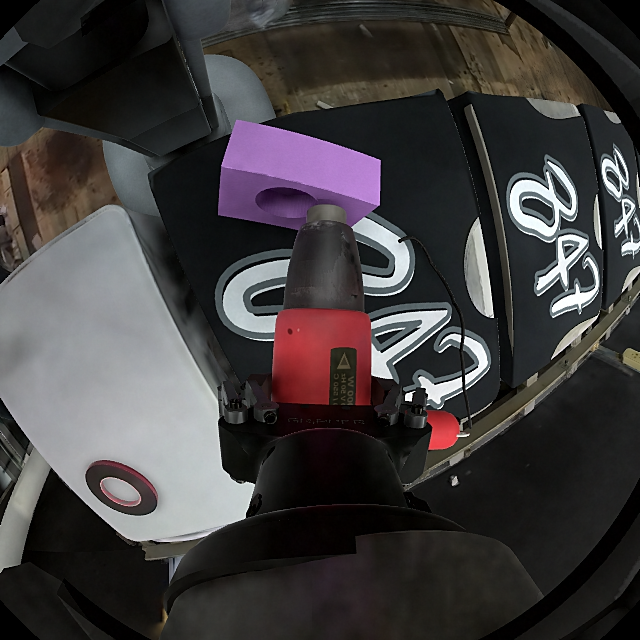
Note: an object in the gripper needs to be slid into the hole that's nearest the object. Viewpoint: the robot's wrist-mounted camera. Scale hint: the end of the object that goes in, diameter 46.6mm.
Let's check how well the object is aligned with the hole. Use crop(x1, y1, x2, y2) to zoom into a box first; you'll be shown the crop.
crop(200, 160, 460, 420)
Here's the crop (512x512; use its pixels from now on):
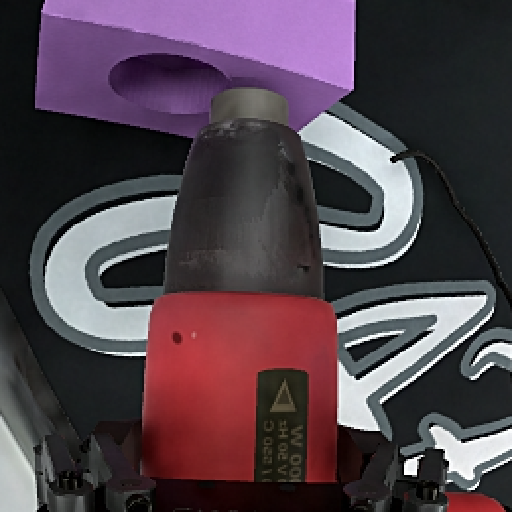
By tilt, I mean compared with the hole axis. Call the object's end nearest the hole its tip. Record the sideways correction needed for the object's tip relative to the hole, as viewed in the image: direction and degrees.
Right, 4°
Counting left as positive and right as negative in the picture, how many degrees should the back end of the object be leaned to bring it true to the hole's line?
4°
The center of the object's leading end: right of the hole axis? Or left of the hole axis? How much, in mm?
33.0 mm right
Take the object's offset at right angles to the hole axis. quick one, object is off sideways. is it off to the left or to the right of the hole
to the right
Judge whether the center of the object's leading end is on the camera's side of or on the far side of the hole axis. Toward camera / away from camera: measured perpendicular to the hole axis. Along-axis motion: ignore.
Camera's side
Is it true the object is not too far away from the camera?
Yes
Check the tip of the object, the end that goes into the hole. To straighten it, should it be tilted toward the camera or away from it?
Away from it
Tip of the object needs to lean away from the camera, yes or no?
Yes
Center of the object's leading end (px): [249, 103]
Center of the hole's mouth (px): [170, 86]
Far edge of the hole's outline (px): [171, 113]
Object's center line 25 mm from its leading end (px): [247, 159]
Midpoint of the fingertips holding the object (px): [238, 422]
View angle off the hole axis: 62 degrees
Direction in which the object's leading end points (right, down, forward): [0.03, -1.00, 0.06]
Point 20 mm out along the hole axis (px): [164, 129]
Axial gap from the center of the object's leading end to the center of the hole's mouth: 5.5 mm
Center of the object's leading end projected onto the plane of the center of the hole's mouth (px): [250, 91]
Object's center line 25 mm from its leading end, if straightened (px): [243, 158]
